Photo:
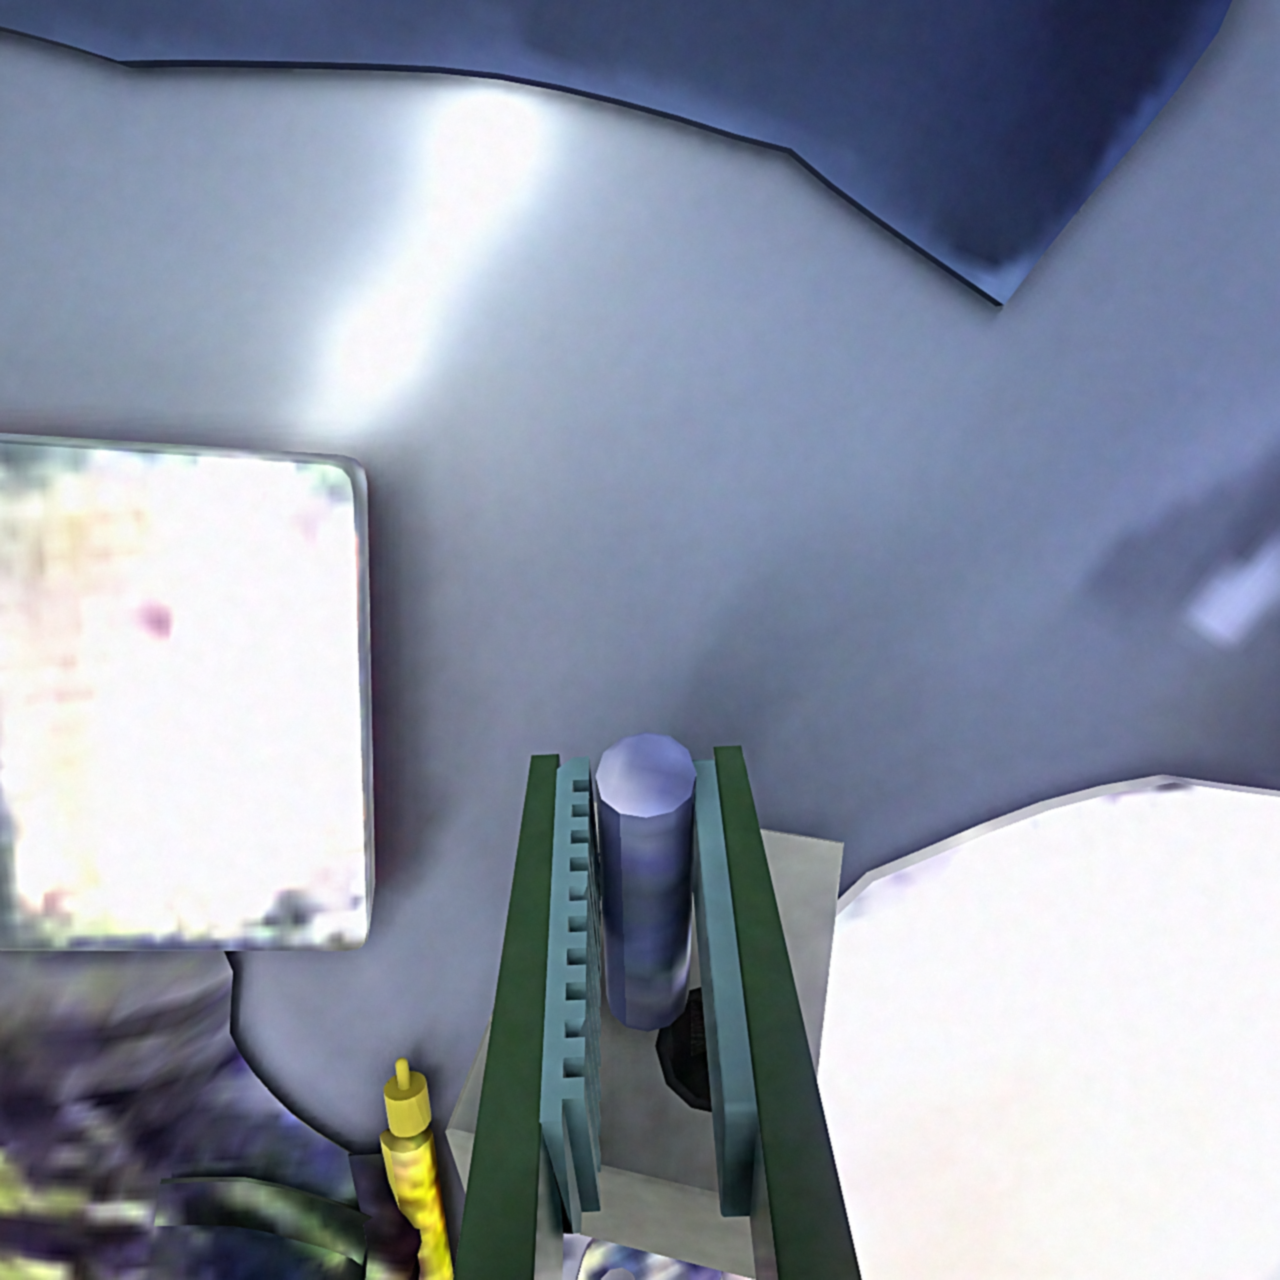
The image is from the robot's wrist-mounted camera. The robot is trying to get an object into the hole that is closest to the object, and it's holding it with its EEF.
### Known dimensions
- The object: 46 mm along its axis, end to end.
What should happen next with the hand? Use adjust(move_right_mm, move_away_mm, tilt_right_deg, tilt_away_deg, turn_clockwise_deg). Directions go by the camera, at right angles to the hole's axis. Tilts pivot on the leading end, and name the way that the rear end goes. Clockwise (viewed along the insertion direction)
adjust(10.9, 0.5, -1, -4, 0)
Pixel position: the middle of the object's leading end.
(647, 996)
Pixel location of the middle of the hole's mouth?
(720, 1045)
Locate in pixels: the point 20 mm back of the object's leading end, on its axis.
(646, 907)
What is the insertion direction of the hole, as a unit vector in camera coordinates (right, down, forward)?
[0.03, 0.78, 0.63]
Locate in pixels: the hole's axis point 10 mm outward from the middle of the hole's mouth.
(721, 1010)
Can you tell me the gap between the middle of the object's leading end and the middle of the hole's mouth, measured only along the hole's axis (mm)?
14.4
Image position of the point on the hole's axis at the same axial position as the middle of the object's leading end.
(721, 994)
